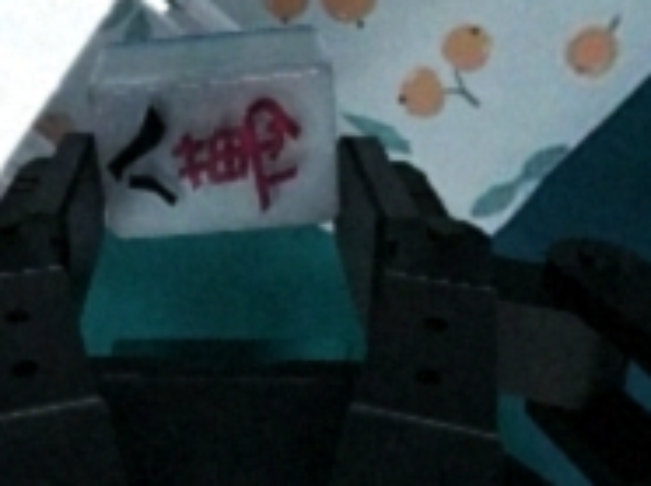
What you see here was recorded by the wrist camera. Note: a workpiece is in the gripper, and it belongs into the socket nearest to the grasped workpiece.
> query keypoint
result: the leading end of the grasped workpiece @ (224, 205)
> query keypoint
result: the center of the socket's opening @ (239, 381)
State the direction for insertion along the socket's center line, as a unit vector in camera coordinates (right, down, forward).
[-0.03, 0.94, 0.33]
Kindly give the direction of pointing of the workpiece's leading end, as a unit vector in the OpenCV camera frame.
[0.11, 0.91, 0.40]
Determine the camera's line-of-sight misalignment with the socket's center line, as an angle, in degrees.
52°
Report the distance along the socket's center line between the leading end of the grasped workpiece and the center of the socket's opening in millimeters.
25.7 mm
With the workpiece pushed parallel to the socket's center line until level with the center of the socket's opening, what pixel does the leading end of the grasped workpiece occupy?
(219, 315)
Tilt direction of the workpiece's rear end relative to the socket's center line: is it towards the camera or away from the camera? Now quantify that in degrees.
Towards, 5°
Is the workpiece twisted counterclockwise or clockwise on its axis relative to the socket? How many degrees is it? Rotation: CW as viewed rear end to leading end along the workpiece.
Clockwise, 4°
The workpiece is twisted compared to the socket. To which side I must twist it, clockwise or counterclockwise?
Counterclockwise
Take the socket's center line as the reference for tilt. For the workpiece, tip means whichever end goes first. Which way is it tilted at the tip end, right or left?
right
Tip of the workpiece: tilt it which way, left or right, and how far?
7° to the left
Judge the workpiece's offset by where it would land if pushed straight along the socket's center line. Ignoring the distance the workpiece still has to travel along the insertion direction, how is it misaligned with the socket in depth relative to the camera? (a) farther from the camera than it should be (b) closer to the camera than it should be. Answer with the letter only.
a
